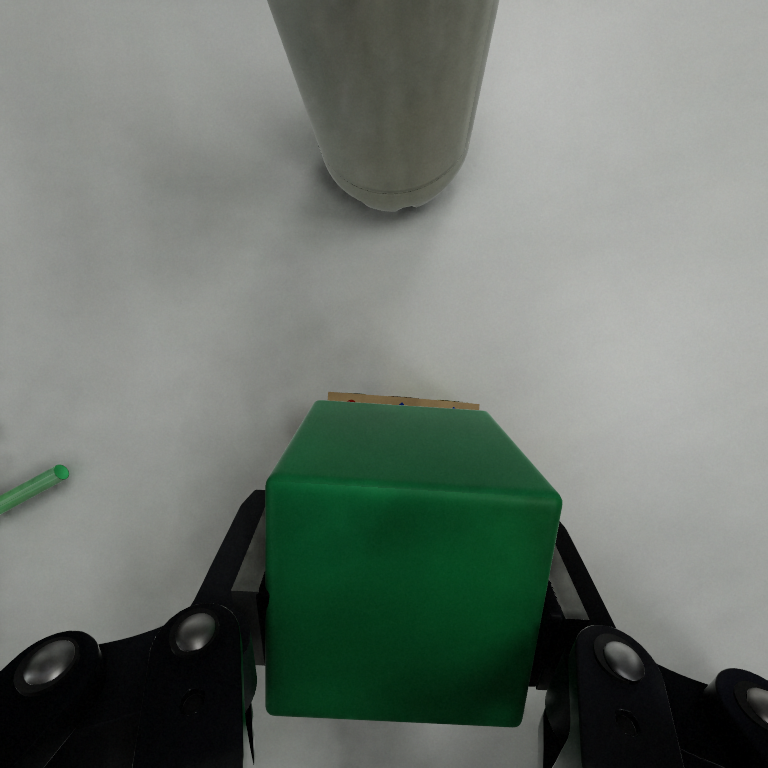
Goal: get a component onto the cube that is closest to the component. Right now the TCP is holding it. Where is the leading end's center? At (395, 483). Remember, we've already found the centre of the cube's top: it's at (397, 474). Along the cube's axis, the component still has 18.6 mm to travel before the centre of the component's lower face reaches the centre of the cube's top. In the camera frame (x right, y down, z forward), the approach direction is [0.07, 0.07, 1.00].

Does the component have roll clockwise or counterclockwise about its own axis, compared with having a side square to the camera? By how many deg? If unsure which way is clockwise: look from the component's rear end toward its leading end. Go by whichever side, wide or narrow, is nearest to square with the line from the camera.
Clockwise, 8°
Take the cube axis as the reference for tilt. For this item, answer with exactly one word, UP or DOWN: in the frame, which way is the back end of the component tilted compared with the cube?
DOWN
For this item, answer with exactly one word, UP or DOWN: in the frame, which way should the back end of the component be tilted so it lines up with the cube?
UP
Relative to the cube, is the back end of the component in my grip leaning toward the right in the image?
Yes
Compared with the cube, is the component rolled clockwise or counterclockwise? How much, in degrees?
0°
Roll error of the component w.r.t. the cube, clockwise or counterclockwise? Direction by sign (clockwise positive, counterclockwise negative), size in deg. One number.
0
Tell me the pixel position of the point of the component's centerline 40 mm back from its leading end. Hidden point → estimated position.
(401, 578)
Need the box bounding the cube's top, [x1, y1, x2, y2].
[313, 390, 481, 561]
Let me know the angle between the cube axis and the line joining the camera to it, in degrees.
9°
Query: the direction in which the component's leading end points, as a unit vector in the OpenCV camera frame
[0.00, -0.23, 0.97]
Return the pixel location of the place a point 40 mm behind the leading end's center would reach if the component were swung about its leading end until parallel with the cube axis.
(387, 520)
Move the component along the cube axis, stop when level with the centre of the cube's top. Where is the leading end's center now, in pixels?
(397, 474)
